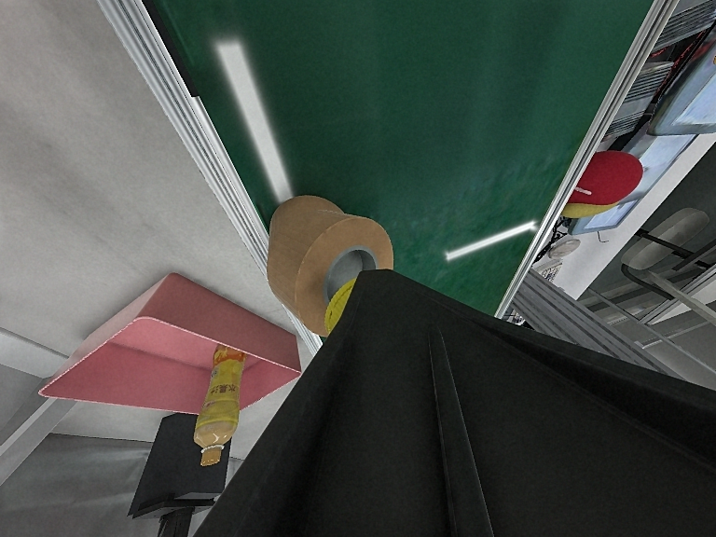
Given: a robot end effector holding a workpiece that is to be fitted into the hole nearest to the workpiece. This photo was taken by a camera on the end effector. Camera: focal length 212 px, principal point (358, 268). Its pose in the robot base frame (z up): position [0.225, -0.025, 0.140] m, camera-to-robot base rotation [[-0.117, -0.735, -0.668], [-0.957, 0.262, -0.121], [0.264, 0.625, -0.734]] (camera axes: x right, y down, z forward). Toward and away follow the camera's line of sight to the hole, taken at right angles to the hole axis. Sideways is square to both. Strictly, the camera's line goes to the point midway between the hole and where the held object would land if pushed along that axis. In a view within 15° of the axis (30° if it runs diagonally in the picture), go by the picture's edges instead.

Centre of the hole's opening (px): (353, 280)
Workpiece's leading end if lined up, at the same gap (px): (382, 295)
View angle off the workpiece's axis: 49.3 deg

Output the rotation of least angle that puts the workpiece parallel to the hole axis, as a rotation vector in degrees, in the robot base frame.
[8, 1, -1]

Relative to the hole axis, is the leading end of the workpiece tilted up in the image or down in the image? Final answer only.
Up

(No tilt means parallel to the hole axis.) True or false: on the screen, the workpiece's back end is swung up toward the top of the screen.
False
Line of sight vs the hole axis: 47.0 deg

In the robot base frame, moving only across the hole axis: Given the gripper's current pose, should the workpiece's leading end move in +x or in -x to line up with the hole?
-x
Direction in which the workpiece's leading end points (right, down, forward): [-0.56, -0.37, 0.74]
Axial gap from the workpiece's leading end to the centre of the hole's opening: 20.8 mm

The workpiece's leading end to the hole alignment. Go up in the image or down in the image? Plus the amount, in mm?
10.4 mm up
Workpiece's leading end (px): (358, 309)
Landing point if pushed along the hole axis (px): (330, 290)

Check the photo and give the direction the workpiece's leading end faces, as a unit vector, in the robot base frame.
[-0.15, 0.35, -0.92]

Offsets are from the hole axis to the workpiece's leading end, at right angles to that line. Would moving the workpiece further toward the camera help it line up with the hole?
No

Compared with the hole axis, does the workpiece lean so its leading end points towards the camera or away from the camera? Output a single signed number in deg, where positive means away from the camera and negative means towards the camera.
3.5

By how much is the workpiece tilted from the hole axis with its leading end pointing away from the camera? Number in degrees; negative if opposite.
3.5
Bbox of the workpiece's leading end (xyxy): [324, 274, 387, 341]
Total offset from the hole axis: 15.1 mm
